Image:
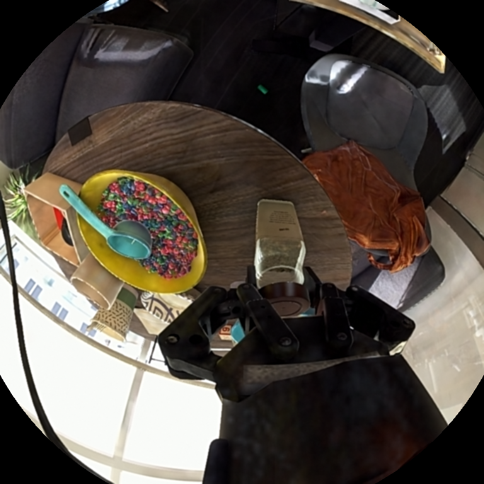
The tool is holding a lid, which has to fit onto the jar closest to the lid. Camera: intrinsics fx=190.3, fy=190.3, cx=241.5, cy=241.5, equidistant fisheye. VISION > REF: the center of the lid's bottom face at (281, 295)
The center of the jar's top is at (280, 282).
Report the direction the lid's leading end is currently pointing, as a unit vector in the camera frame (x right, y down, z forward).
[0.04, -0.71, 0.70]

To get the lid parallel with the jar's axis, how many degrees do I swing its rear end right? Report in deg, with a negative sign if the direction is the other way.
-2

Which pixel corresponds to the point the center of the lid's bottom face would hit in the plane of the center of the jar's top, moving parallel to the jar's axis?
(281, 289)

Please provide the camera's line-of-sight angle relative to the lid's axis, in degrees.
62

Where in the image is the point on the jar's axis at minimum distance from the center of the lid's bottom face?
(280, 288)

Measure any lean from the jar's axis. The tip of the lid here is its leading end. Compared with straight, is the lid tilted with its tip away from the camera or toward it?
It's tilted with its tip toward the camera.

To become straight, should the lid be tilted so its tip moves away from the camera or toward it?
It should be tilted so its tip moves away from the camera.

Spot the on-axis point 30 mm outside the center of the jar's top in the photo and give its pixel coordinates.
(281, 314)

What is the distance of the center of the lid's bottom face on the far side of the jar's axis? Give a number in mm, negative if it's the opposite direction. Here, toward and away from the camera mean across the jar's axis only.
10.1

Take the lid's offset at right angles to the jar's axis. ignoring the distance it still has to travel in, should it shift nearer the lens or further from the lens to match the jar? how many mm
nearer the lens, 10.1 mm

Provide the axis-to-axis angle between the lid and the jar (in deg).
7
